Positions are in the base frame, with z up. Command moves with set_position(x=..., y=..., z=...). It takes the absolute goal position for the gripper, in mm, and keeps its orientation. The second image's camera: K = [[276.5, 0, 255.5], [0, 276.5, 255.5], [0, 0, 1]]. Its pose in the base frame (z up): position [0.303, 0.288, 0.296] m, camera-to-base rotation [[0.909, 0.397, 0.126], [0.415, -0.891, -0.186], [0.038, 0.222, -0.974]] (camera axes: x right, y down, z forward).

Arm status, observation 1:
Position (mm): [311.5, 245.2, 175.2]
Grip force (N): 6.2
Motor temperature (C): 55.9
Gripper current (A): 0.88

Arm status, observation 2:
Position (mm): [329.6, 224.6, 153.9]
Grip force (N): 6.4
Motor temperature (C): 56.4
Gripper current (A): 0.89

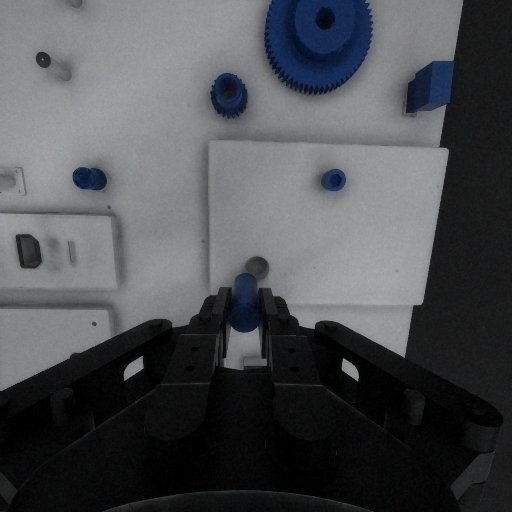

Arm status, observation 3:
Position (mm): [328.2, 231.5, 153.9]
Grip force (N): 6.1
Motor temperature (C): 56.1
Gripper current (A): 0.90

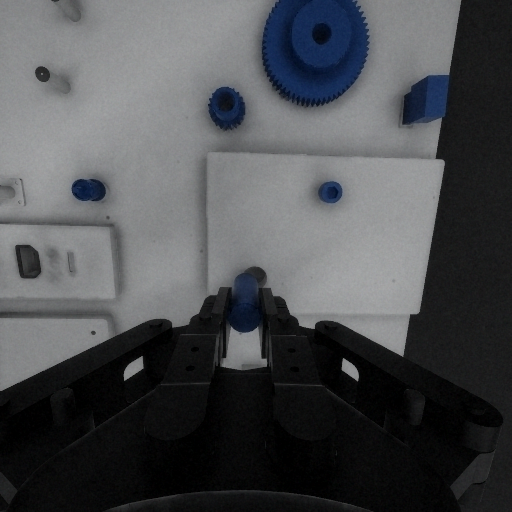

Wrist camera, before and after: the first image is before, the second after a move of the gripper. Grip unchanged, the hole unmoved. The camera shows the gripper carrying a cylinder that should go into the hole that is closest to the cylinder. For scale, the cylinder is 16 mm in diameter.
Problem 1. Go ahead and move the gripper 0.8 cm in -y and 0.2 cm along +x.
set_position(x=330.2, y=223.5, z=153.9)
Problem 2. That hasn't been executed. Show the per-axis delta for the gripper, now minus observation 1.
[16.7, -13.7, -21.3]
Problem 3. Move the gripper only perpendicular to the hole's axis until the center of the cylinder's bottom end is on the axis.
set_position(x=332.6, y=236.6, z=153.9)
